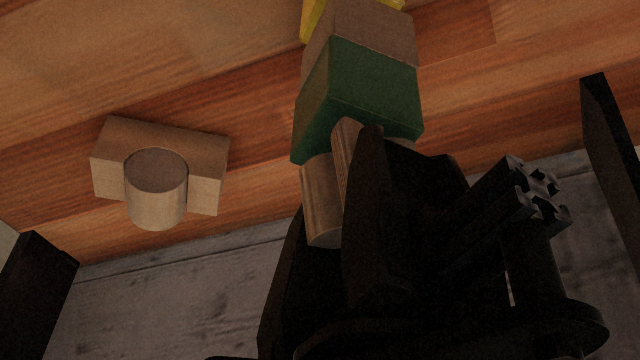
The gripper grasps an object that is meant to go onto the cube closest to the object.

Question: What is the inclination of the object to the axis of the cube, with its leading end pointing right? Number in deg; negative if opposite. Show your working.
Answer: Leading end at [355, 156]
10 mm back along its center line: [361, 185]
If it were straight, that would be at [355, 183]
The difference has a component of 5.9 px right
At about 3.83 px/mm, that's 5.9 / 3.83 = 1.5 mm
Its tail end leans asin(1.5 / 10) = 9° that way, so its leading end points left
Final answer: -9
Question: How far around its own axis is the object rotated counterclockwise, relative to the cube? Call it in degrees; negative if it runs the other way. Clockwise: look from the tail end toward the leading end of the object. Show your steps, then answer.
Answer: Across its leading end, its midline runs from [317, 144] to [390, 166]
Matched to the cube, that would run from [315, 148] to [392, 163]
So it's rolled about 7° clockwise
Final answer: -7
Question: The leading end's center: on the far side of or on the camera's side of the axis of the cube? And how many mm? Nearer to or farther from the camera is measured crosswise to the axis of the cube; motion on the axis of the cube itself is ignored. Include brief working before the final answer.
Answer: Leading end at [355, 156], cube at [354, 148]
Gap along the axis ≈ 3.6 mm
Pushed straight on, it lands at [355, 146]
Its miss has a component of 1.1 px towards the camera
Scale that way ≈ 2.55 px/mm
Offset = 1.1 / 2.55 = 0.4 mm
Final answer: camera's side, 0.4 mm
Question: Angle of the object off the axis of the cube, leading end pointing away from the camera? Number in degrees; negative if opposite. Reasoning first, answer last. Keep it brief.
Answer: Leading end at [355, 156]
10 mm back along its center line: [361, 185]
If it were straight, that would be at [355, 183]
The difference has a component of 1.9 px away from the camera
At about 2.51 px/mm, that's 1.9 / 2.51 = 0.8 mm
Its tail end leans asin(0.8 / 10) = 5° that way, so its leading end points towards the camera
Final answer: -5
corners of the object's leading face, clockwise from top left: [342, 114], [417, 139], [365, 191], [295, 171]
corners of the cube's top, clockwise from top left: [328, 93], [427, 130], [376, 192], [287, 164]
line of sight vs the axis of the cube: 45°
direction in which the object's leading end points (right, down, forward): [-0.12, -0.79, 0.61]
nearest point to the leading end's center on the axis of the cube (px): [354, 157]
